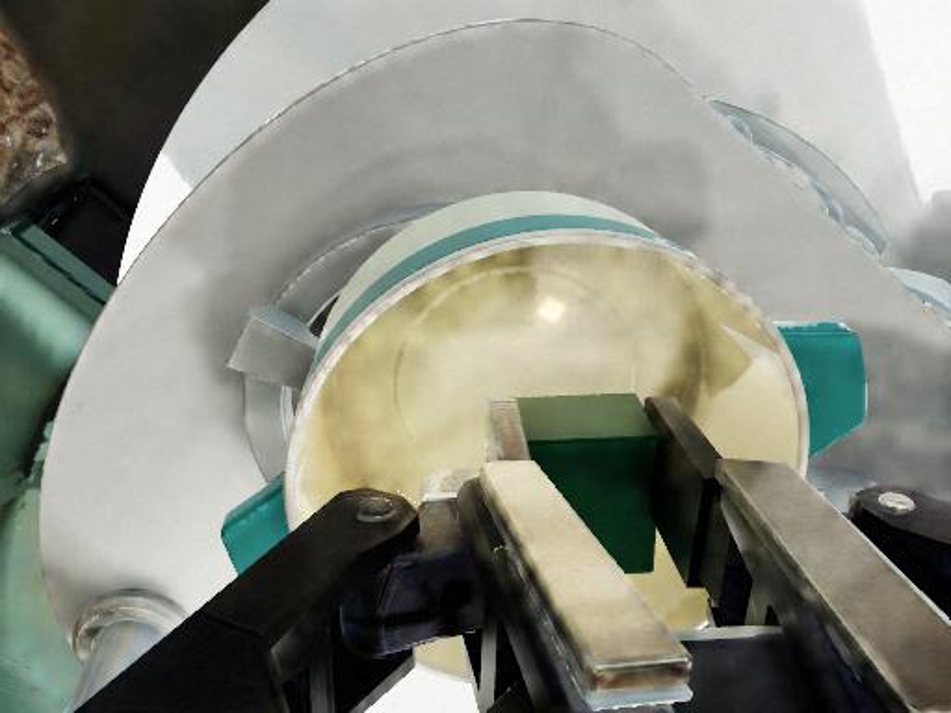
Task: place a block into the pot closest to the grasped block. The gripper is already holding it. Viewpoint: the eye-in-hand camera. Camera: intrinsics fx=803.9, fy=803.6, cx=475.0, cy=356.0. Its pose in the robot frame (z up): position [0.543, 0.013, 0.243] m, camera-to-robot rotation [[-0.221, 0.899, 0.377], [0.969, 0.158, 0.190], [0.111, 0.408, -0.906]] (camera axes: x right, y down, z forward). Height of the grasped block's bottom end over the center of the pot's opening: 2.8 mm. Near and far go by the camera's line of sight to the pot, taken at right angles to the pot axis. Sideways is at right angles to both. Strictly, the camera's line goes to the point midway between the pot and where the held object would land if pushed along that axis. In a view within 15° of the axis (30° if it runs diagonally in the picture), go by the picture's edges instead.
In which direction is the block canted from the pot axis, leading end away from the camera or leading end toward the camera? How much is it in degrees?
4.3 degrees away

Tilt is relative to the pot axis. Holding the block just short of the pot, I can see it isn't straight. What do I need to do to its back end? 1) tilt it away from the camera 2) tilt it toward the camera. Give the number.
1

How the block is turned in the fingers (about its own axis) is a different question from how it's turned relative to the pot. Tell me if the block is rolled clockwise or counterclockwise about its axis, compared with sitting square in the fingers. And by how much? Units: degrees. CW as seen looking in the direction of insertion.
2.5 degrees counterclockwise

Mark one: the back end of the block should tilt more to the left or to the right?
right

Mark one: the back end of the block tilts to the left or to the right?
left

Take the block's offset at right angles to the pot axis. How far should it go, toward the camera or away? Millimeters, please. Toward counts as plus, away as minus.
-8.9 mm

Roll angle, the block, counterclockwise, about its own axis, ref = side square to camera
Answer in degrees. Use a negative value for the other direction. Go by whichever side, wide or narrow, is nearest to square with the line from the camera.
-17.4

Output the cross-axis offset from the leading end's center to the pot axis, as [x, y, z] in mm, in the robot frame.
[10.6, 0.1, 0.0]

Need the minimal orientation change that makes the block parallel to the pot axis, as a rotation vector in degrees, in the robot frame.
[-4, 2, 0]

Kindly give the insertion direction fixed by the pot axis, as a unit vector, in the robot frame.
[0.00, 0.00, -1.00]

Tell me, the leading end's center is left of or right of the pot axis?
right

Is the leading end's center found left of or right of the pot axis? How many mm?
5.7 mm right

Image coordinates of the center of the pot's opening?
(554, 490)

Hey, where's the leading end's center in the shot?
(568, 458)

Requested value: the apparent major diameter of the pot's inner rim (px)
515

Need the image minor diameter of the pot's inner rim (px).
427

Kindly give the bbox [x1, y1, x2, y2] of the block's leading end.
[503, 391, 636, 523]

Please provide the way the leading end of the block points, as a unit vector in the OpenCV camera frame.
[-0.05, -0.36, 0.93]

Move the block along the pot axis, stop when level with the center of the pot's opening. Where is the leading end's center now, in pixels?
(566, 452)

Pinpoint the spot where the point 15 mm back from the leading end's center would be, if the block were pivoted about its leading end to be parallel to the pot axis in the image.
(584, 496)

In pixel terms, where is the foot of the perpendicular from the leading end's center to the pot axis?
(557, 497)

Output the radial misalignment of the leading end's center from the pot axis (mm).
10.6
